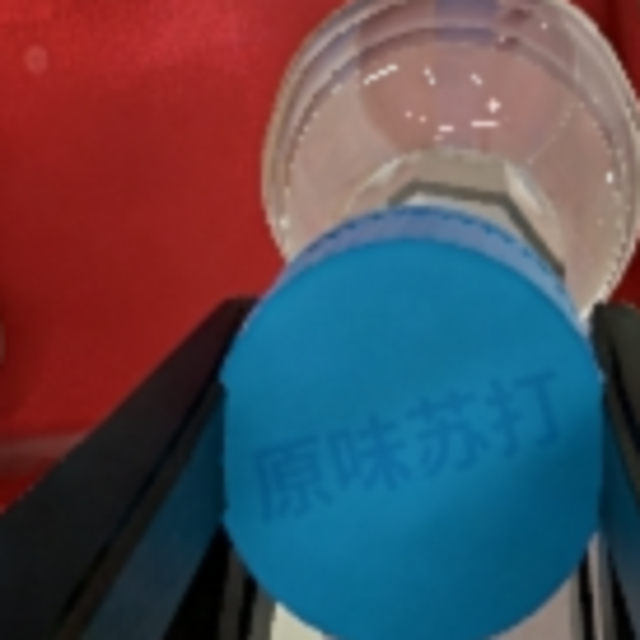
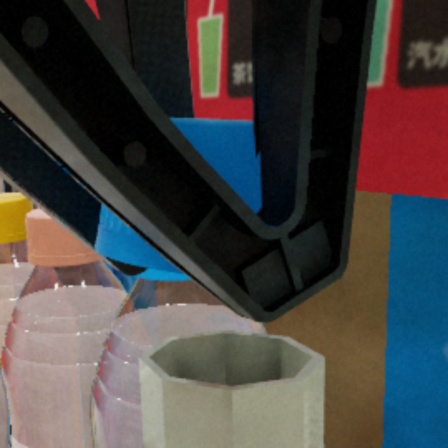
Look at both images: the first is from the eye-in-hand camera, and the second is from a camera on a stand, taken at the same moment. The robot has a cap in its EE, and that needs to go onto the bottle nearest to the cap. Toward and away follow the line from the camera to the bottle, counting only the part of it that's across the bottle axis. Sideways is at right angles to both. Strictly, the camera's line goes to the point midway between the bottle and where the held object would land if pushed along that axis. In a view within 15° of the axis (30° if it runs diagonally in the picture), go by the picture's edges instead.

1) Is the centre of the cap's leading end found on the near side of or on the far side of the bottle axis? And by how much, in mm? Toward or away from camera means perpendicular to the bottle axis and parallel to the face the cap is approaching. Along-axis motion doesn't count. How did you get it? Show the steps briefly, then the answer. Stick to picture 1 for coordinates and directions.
Picture 1: leading end at (418, 381), bottle at (443, 298)
Picture 2: leading end at (203, 257), bottle at (227, 357)
Let g be the gap along the axis, d the offset away from picture 1's camera, and s the offset to the right in picture 1
s ≈ -1.6 mm
In picture 1 it looks 7.4 mm out along the axis: 0.33 g + 0.94 d + 0.02 s = 7.4
In picture 2 it looks 14.6 mm out along the axis: 0.94 g - 0.16 d - 0.31 s = 14.6
Solving: g = 15.4 mm, d = 2.5 mm
Final answer: far side, 2.5 mm
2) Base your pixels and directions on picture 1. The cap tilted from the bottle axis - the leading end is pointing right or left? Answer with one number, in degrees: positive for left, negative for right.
0
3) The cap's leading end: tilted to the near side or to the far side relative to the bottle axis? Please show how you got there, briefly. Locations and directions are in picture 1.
If it were straight, the cap would be seen about 23° from end-on
It's seen about 13° from end-on
Its tail end leans 23 - 13 = 10° to the near side, so its leading end points to the far side
Final answer: far side
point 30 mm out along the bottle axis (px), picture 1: (432, 431)
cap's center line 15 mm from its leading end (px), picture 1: (411, 429)
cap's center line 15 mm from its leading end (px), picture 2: (218, 153)
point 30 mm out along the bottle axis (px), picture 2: (223, 156)
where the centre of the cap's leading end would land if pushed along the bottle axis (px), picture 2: (206, 356)
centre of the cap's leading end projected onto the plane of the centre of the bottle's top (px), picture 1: (425, 319)
